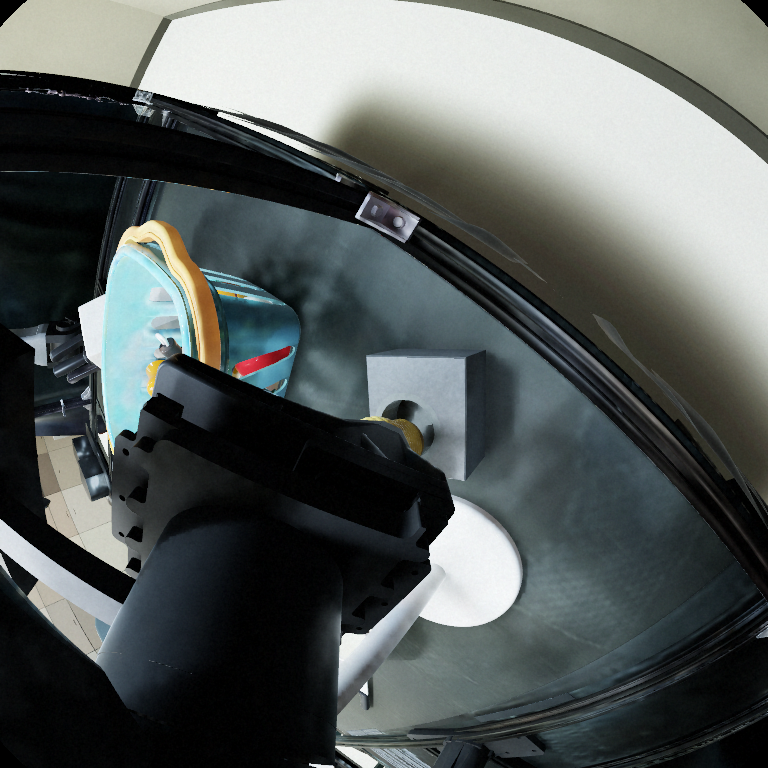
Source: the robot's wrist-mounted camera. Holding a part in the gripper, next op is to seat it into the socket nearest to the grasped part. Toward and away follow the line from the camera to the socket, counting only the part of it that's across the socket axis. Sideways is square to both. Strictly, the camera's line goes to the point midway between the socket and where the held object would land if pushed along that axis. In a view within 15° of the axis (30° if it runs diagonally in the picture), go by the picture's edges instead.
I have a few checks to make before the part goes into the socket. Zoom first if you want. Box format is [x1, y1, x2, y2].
[330, 360, 470, 500]
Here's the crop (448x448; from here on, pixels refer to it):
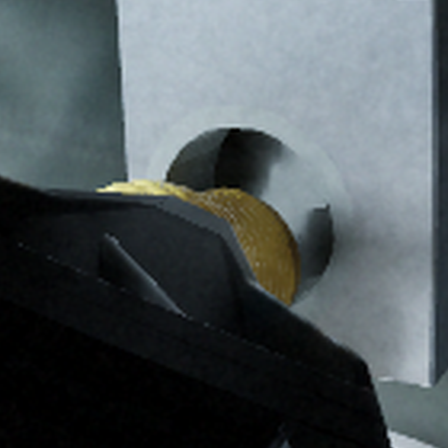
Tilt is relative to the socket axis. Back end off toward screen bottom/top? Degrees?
Toward screen top, 10.6°
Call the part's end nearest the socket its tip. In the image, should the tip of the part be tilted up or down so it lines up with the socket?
up
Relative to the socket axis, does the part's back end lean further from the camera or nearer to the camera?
further
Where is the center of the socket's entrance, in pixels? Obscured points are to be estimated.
[244, 221]
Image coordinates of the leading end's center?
[249, 259]
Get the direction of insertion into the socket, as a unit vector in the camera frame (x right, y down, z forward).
[0.52, -0.18, 0.84]
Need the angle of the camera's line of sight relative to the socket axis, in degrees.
33.2
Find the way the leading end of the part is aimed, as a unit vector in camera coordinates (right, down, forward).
[0.67, -0.08, 0.74]
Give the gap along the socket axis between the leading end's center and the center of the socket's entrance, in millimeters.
2.6
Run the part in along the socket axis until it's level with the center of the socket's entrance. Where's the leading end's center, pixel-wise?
[255, 255]
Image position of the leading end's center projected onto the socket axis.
[237, 225]
